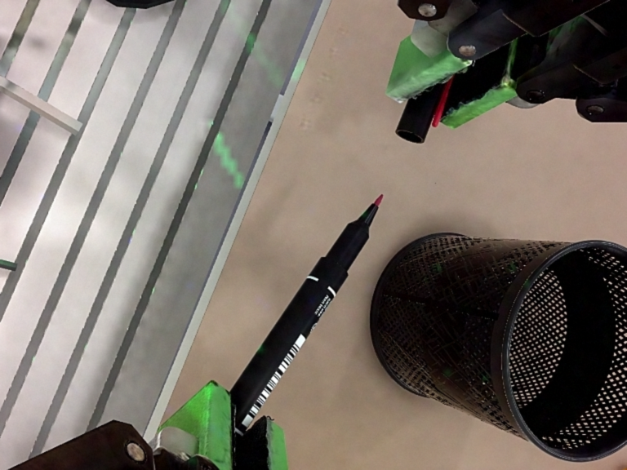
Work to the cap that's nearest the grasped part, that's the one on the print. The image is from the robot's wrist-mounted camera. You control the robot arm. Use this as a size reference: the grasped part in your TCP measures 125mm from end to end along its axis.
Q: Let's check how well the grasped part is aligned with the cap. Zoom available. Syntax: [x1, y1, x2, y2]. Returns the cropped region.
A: [250, 100, 460, 310]
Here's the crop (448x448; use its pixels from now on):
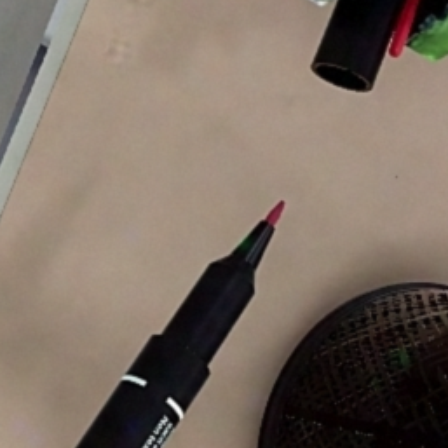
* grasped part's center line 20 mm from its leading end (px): [218, 299]
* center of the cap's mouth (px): [341, 77]

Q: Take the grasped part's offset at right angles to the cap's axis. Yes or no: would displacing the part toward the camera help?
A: No

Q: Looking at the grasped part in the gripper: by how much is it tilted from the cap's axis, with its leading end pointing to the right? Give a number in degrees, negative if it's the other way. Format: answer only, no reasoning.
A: 11.2

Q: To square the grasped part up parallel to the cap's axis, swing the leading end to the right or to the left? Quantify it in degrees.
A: 11.2 degrees left
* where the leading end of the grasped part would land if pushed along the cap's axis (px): [337, 64]

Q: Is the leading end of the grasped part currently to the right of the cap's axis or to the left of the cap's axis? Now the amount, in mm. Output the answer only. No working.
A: 1 mm left

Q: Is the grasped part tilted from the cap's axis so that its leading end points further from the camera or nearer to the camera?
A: further
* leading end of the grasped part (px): [283, 201]
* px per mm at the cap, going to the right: 6.1
